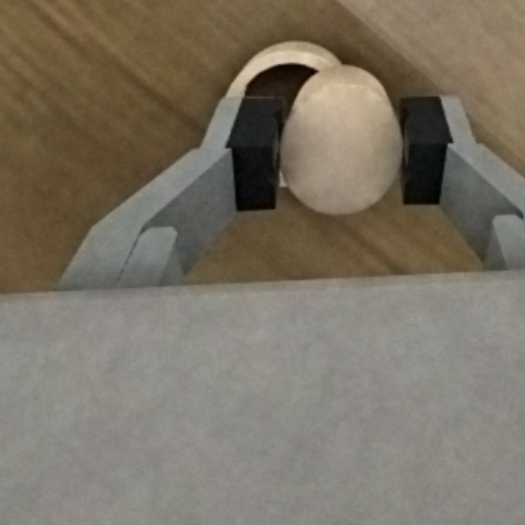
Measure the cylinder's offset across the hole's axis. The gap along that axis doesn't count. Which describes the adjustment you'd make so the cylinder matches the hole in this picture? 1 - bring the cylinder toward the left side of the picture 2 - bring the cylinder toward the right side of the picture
1
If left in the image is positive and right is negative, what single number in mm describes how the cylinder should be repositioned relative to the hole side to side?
+15.6 mm
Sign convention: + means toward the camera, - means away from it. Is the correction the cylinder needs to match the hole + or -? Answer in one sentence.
The correction is -.
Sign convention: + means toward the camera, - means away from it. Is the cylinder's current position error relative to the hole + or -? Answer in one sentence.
The error is +.
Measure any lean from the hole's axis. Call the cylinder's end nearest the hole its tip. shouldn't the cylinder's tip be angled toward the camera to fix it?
yes
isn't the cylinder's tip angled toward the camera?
no
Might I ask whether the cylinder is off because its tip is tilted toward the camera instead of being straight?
No
